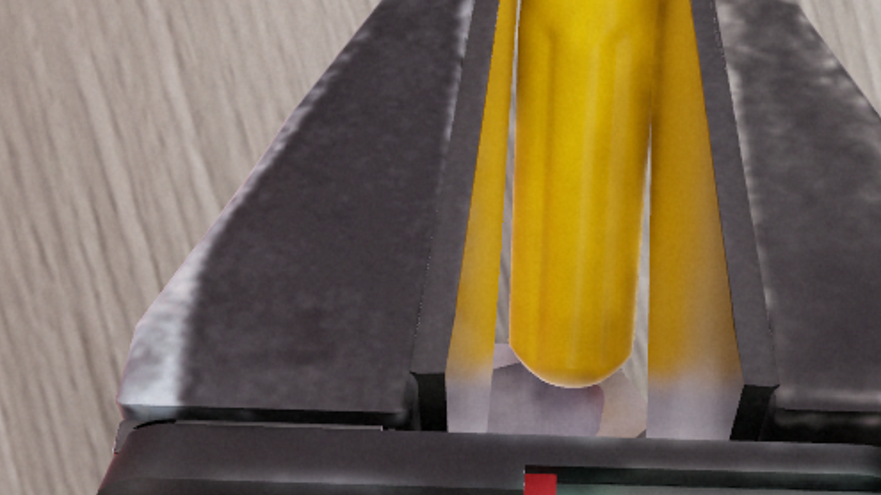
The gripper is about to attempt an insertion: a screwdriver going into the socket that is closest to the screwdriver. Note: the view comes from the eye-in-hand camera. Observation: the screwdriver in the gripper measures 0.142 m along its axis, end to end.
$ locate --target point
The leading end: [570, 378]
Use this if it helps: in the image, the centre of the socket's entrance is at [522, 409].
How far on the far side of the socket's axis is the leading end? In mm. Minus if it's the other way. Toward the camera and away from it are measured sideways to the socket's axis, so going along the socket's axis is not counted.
+2.7
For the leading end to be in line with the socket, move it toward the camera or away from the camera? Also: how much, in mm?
Toward, 2.7 mm
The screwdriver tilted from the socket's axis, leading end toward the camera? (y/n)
Yes
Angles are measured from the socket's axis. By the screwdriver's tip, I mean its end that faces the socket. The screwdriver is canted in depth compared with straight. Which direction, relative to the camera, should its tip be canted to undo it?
Away from the camera
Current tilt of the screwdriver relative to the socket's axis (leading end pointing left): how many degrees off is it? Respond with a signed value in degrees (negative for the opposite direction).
+4
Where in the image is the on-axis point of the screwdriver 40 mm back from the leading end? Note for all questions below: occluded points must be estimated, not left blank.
[585, 84]
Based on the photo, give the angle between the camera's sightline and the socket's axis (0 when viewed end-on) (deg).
55°
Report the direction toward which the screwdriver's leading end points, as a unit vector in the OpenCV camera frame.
[-0.05, 0.90, 0.43]
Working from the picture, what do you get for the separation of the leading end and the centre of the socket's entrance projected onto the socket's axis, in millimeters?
2.7 mm
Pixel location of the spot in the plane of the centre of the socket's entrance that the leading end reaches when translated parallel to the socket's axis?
[570, 395]
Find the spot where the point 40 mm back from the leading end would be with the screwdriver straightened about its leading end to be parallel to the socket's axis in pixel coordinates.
[562, 92]
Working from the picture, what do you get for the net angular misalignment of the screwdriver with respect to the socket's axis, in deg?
5°
